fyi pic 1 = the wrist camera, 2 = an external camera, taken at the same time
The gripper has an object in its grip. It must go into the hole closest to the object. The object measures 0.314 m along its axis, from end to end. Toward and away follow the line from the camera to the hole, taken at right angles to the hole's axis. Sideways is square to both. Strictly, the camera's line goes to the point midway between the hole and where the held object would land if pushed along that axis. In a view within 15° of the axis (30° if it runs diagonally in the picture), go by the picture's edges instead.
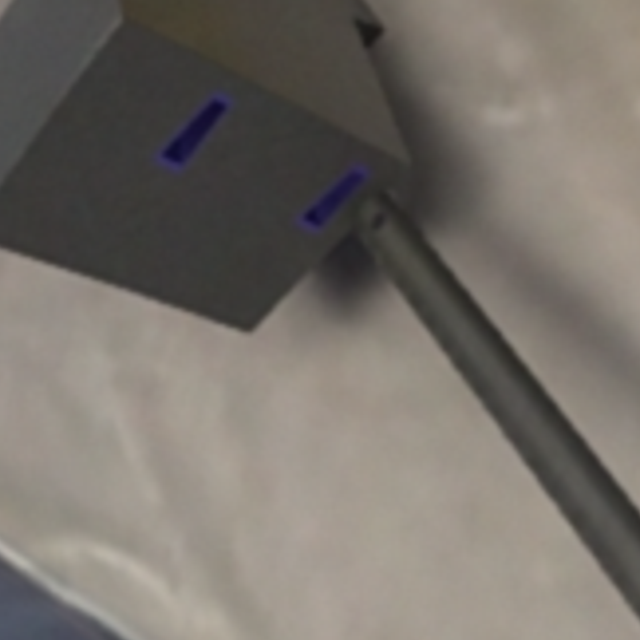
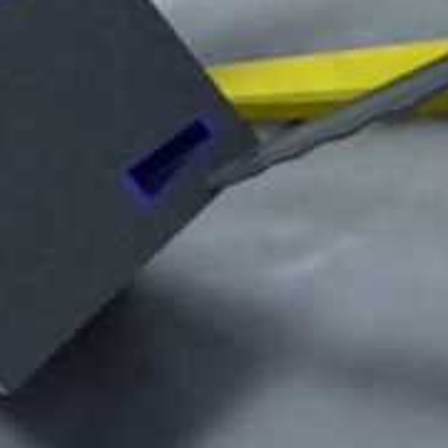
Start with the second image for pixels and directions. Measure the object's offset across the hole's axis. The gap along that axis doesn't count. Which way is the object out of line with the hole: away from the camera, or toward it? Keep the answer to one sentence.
It is out of line away from the camera.

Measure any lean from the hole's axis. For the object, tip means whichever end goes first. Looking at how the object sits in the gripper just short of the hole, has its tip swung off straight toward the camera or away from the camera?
Its tip has swung 12° toward the camera.

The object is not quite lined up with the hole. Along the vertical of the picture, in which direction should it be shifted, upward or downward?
Upward

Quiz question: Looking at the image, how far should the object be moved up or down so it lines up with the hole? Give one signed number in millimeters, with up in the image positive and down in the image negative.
+5 mm
